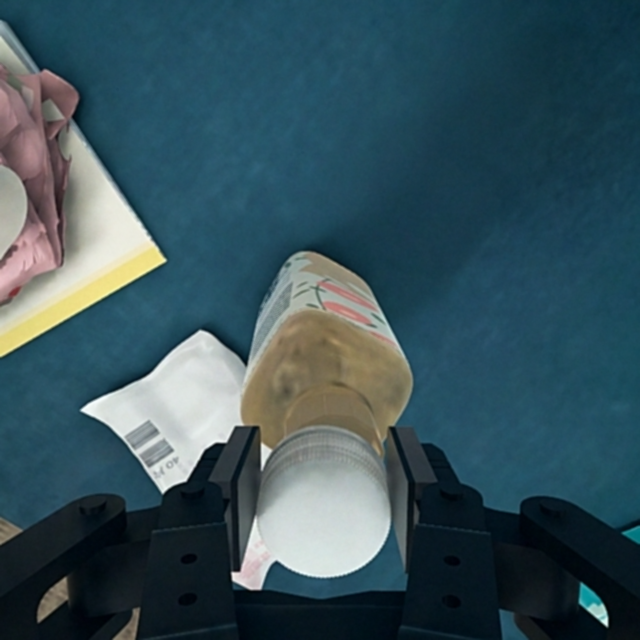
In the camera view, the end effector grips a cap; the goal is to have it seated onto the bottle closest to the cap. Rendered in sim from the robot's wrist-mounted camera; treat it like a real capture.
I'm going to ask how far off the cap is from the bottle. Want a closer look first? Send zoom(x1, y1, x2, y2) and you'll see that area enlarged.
zoom(250, 380, 440, 570)
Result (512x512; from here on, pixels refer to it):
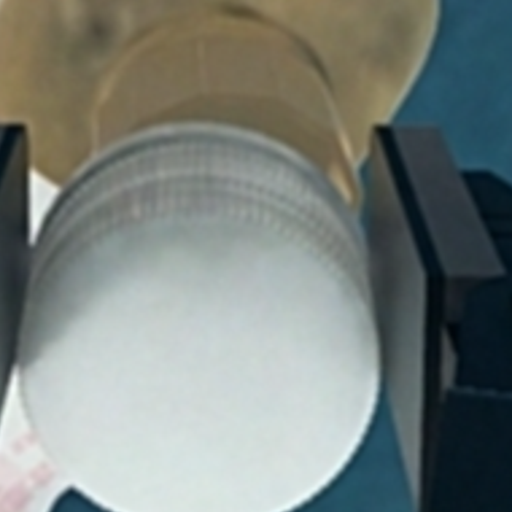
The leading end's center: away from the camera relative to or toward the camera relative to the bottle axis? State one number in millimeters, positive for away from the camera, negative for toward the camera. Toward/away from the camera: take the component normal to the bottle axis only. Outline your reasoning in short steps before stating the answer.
Leading end at (198, 280), bottle at (225, 215)
Gap along the axis ≈ 9.3 mm
Pushed straight on, it lands at (194, 233)
Its miss has a component of 14.7 px away from the camera
Scale that way ≈ 7.42 px/mm
Offset = 14.7 / 7.42 = 2.0 mm
Answer: 2.0
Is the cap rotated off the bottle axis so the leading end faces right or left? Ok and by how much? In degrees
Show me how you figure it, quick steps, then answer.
Leading end at (198, 280)
10 mm back along its center line: (198, 329)
If it were straight, that would be at (203, 337)
The difference has a component of 4.3 px left
At about 9.59 px/mm, that's 4.3 / 9.59 = 0.4 mm
Its rear end leans asin(0.4 / 10) = 2° that way, so its leading end points right
Answer: Right, 2°
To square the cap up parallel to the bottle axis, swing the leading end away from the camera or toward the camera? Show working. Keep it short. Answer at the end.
If it were straight, the cap would be seen about 35° from end-on
It's seen about 29° from end-on
Its rear end leans 35 - 29 = 6° toward the camera, so its leading end points away from the camera
Answer: Toward
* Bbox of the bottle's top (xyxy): [89, 92, 362, 330]
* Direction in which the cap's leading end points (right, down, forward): [0.01, -0.20, 0.98]
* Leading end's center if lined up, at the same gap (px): (231, 261)
